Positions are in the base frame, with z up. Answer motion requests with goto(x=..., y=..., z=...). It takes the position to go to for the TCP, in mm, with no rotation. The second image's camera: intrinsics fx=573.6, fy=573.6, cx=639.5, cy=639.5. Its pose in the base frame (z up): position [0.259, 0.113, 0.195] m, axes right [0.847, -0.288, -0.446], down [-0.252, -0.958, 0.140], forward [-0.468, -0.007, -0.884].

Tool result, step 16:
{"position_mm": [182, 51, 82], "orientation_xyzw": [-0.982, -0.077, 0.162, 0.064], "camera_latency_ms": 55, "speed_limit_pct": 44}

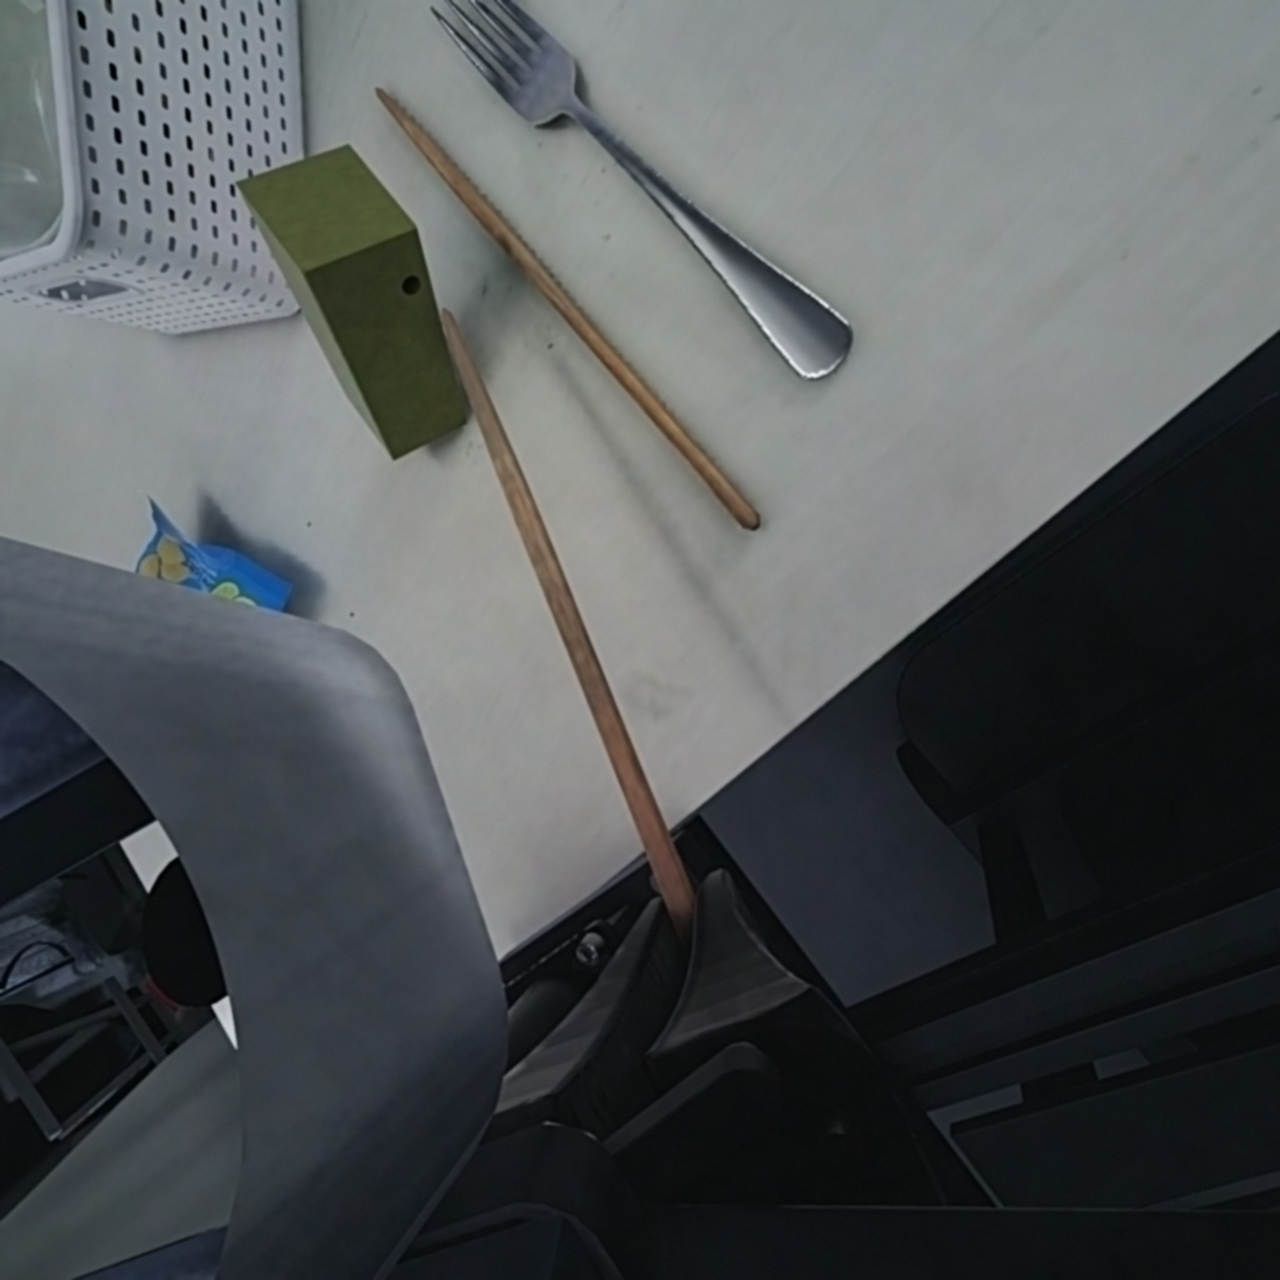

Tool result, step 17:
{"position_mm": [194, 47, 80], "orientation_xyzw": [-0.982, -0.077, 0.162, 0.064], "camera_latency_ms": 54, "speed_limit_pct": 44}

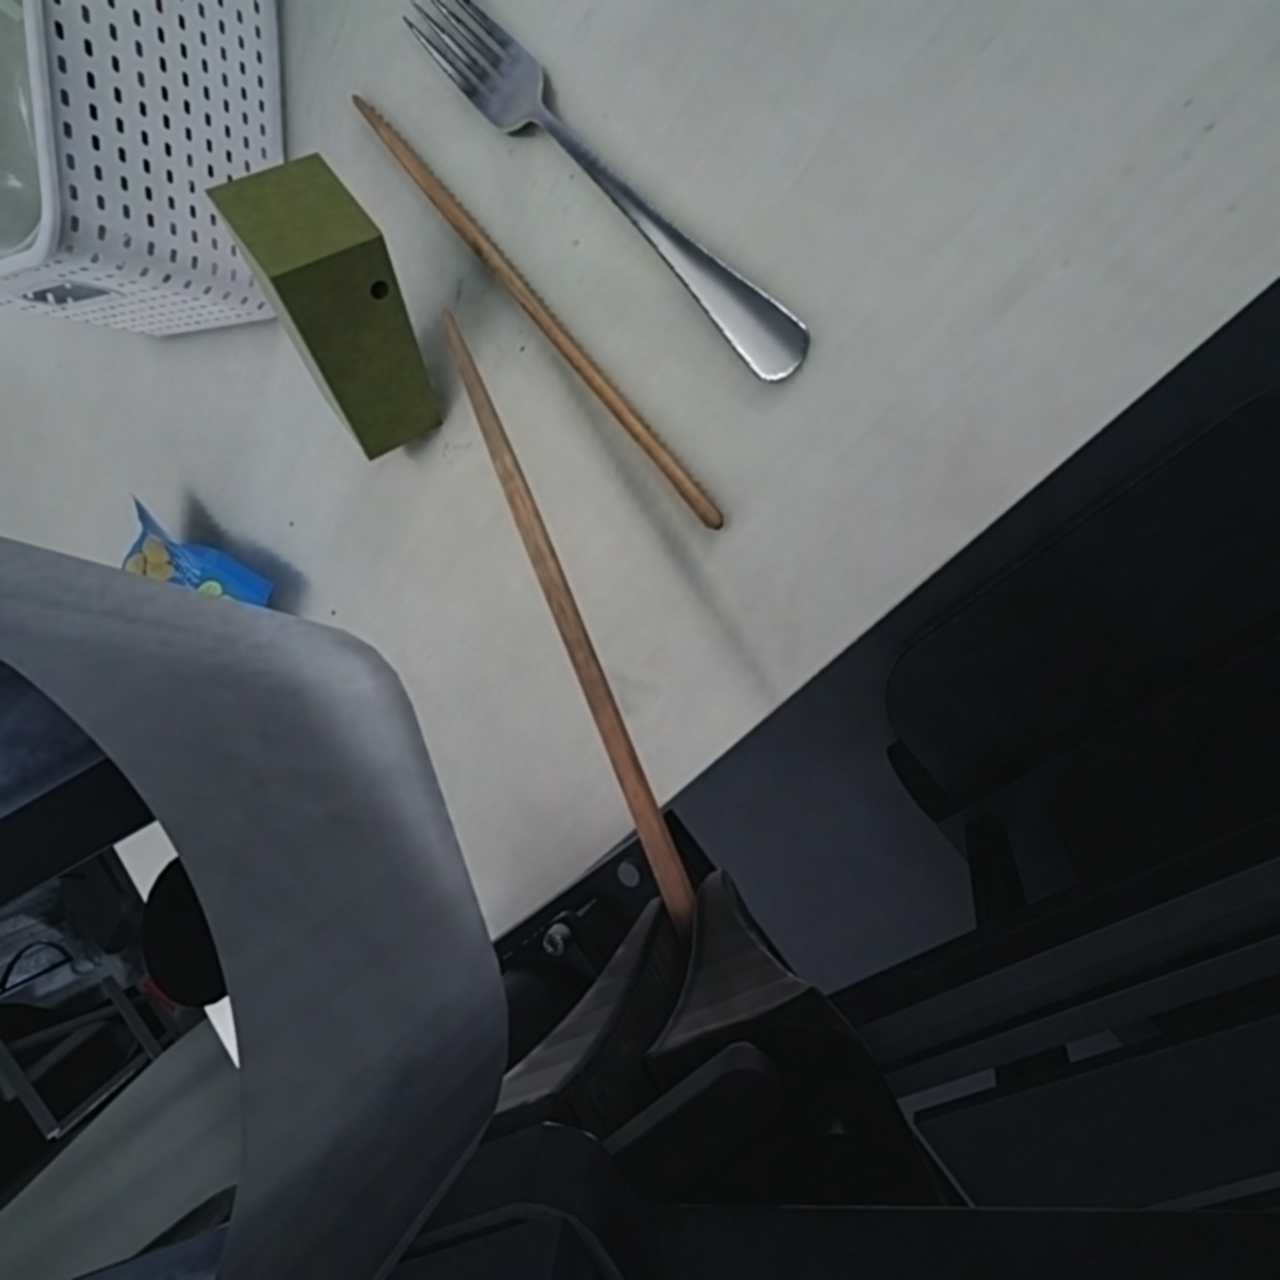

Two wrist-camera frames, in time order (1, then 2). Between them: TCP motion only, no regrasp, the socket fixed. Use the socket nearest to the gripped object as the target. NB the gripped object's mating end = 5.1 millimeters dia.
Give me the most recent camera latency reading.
54 ms
